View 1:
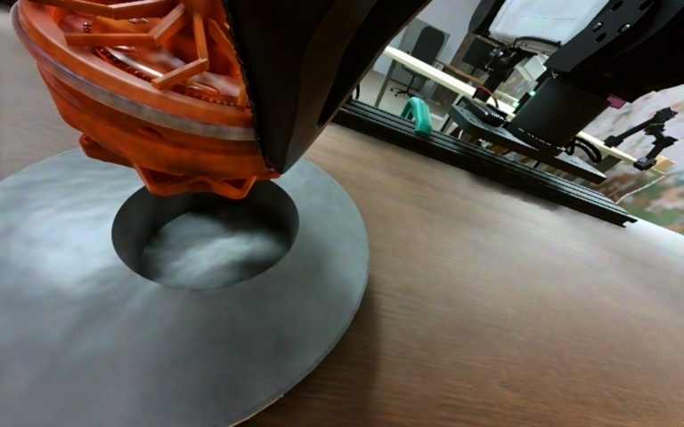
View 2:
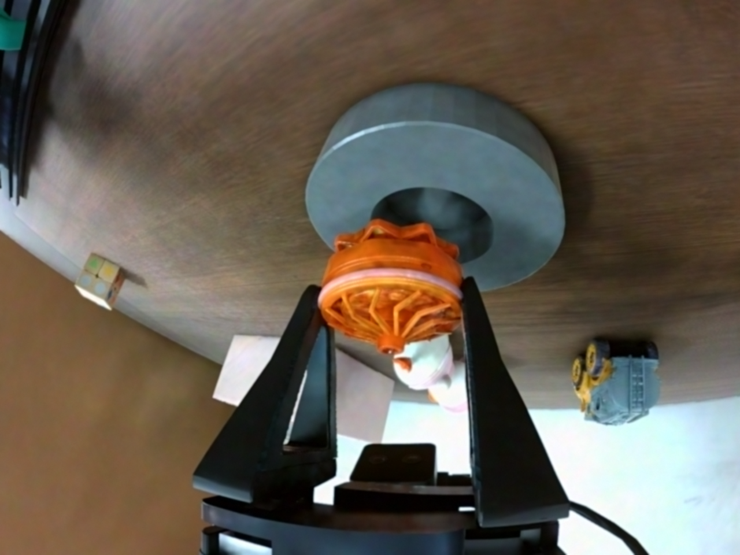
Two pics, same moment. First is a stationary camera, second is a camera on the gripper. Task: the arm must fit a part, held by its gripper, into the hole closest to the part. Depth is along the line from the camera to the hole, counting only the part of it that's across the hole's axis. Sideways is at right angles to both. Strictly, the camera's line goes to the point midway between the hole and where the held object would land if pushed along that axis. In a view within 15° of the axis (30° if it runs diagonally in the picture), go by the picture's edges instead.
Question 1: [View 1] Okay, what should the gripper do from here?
Tilt the part's tail end 6.4 degrees left and 6.0 degrees farther from the camera, pivoting on its leading end. Shift the part 2.5 mm right and 13.0 mm closer to the camera. Then push it straight in.
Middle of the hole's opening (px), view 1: (221, 213)
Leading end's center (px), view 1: (203, 140)
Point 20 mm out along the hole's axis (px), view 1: (216, 165)
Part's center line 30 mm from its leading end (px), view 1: (205, 23)
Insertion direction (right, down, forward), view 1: [-0.31, 0.68, 0.67]
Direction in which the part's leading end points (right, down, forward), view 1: [-0.45, 0.61, 0.66]
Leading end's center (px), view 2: (394, 260)
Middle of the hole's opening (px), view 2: (431, 231)
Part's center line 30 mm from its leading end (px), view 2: (391, 333)
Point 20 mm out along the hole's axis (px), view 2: (425, 272)
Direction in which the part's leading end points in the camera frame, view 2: [0.07, -0.85, 0.51]
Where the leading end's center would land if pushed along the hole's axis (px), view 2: (403, 220)
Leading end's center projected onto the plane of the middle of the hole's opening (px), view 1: (210, 189)
